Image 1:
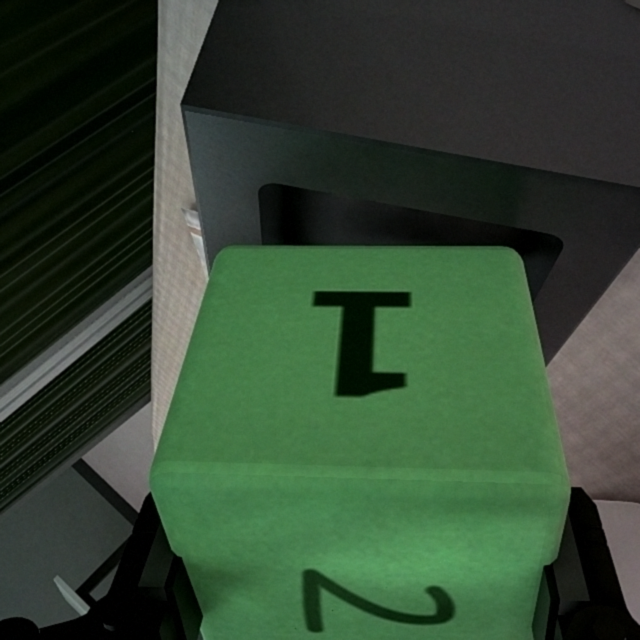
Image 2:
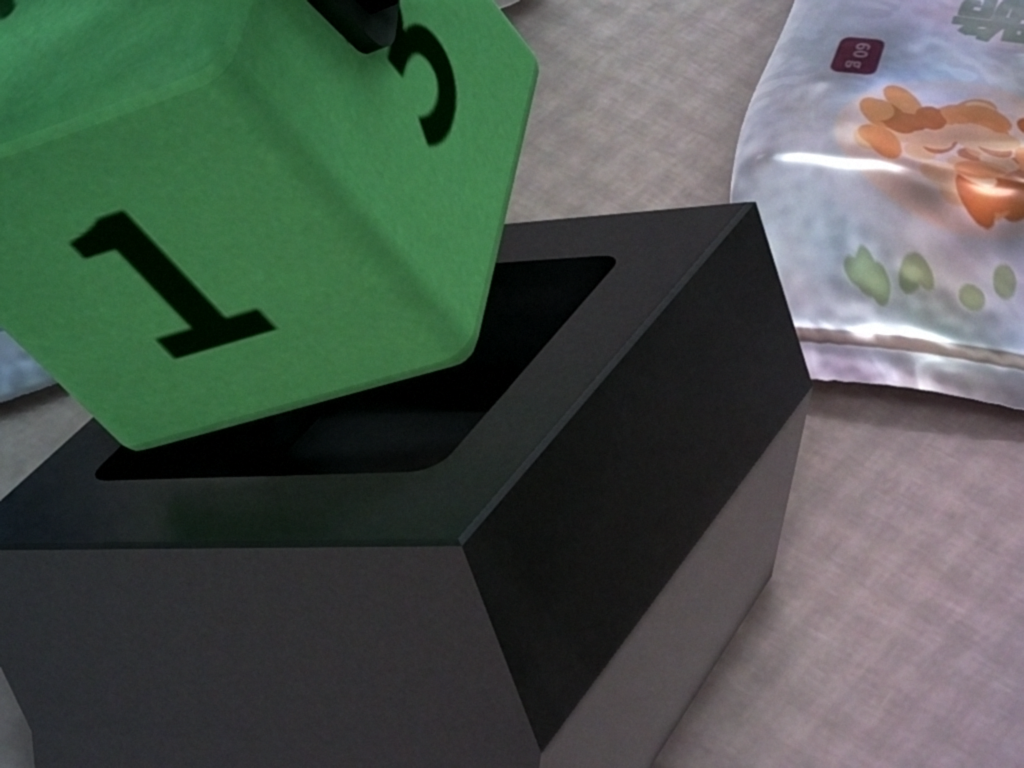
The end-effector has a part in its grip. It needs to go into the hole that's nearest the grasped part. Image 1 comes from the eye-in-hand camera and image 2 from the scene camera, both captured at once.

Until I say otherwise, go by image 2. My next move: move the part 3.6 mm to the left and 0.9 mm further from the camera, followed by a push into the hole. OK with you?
Not yet. Tilt the part's tail end 17° to the right and 14° further from the camera, pivoting on its leading end. Turn it 9° clockwise, as seen from its tail end. Then make that move, and guide it straight in.
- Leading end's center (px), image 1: (371, 350)
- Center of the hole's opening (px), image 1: (395, 287)
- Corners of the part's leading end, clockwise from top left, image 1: (220, 242), (527, 243), (496, 439), (251, 433)
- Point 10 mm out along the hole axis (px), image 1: (389, 318)
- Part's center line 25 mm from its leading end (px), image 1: (368, 421)
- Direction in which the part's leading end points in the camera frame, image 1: [0.08, -0.65, 0.75]
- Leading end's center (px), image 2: (340, 258)
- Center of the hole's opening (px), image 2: (358, 364)
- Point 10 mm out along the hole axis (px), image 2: (338, 313)
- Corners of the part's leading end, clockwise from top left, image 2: (225, 168), (552, 58), (476, 366), (123, 461)
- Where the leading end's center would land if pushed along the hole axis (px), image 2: (378, 358)
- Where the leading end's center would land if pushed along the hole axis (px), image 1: (382, 287)

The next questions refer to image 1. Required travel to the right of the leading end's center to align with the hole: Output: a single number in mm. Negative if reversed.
3.4

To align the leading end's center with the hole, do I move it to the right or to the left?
Right
